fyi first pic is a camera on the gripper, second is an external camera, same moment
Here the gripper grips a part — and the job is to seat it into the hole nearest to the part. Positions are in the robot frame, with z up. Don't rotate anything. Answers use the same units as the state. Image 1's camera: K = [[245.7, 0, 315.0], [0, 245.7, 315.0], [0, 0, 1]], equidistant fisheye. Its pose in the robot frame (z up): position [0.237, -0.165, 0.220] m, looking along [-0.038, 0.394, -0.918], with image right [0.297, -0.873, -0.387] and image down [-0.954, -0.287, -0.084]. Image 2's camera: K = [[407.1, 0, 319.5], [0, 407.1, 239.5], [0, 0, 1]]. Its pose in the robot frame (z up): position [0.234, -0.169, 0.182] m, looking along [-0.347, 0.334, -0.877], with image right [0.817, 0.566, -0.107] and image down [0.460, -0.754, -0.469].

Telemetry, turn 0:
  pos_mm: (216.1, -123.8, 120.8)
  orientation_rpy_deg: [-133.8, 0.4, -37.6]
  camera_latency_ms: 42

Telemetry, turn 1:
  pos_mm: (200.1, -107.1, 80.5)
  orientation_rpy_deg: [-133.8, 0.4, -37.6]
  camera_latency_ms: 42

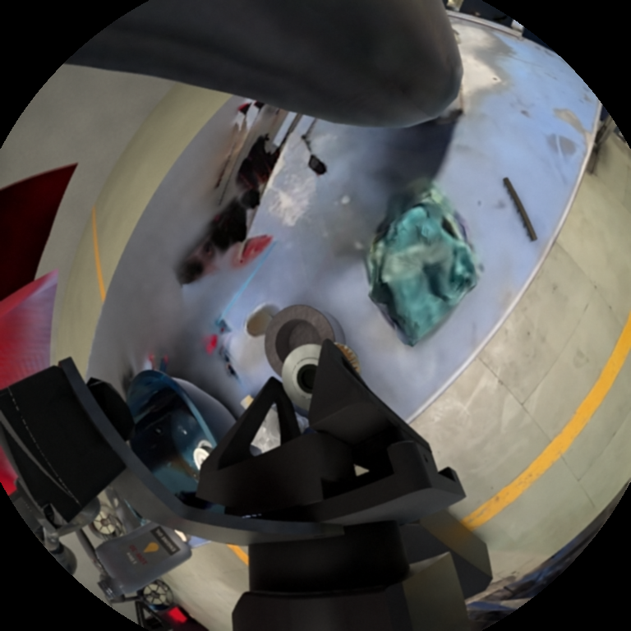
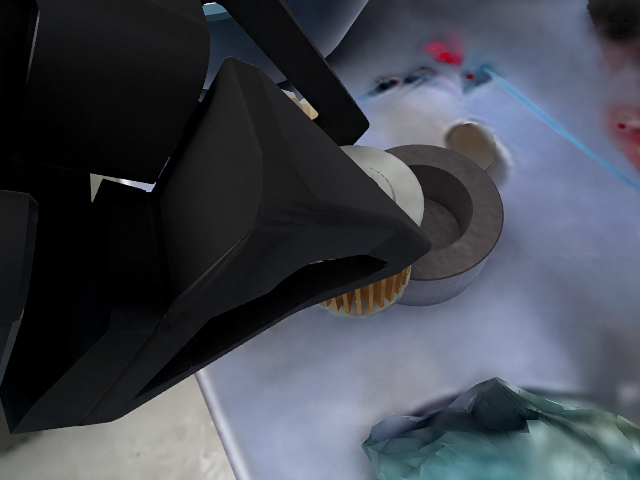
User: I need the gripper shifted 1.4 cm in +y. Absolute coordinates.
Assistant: (200.1, -93.1, 80.5)

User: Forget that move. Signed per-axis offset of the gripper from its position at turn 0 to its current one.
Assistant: (-16.0, 16.7, -40.3)

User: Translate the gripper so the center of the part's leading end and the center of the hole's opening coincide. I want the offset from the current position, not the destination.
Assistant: (7.2, 39.4, -2.2)
